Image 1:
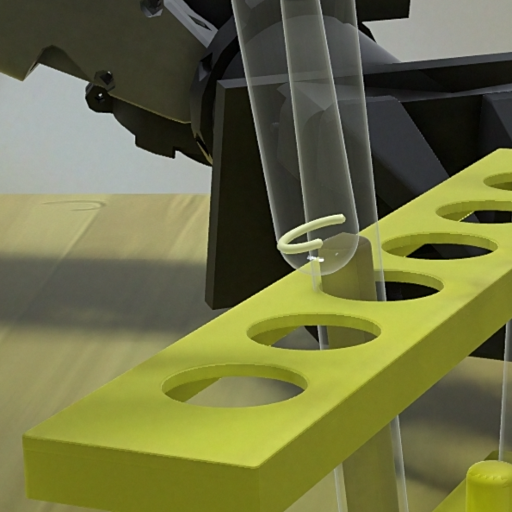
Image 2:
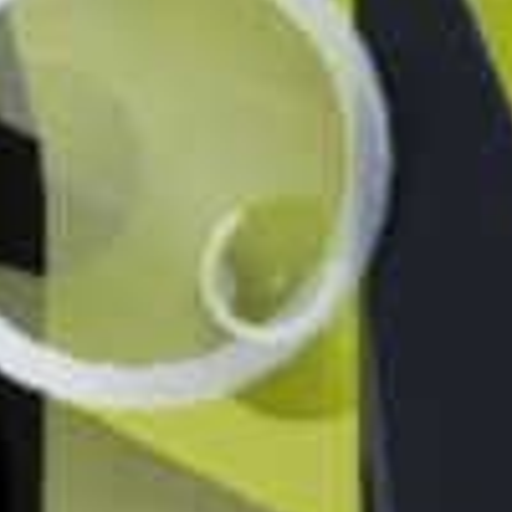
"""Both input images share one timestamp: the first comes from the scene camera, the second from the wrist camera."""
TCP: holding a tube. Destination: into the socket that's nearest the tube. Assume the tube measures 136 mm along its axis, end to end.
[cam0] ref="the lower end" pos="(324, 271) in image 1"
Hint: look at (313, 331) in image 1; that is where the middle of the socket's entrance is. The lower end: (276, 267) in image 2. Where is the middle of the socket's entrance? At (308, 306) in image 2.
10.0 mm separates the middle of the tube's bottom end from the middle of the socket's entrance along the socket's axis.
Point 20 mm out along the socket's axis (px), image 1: (313, 216)
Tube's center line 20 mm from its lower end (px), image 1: (304, 162)
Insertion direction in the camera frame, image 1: [0.02, 0.97, 0.24]
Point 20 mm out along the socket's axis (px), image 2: (277, 267)
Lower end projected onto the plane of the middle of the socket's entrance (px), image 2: (291, 287)
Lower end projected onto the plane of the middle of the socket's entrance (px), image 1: (324, 328)

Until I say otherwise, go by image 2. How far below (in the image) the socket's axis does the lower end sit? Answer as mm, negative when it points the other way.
-2

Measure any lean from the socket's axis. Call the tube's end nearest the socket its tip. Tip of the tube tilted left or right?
Left

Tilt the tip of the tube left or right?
Right

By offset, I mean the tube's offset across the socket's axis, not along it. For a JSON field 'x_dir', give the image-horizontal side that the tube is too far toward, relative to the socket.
left

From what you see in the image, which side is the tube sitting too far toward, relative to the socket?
The left

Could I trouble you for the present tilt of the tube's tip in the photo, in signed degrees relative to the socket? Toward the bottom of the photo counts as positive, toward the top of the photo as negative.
-10.2°

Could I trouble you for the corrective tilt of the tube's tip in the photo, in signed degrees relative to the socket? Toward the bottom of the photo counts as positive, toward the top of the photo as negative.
+10.2°
